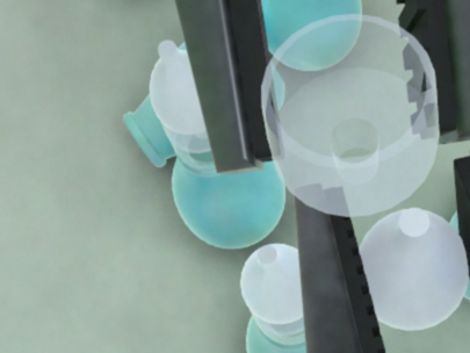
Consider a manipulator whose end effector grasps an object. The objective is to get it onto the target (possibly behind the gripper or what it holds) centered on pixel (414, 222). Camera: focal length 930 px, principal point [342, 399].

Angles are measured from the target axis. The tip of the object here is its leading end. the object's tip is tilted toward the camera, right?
yes

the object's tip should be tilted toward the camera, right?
no

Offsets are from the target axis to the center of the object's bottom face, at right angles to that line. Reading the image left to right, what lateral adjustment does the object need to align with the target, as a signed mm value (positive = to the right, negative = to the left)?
+7.5 mm

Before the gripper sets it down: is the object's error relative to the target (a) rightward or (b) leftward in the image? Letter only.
b
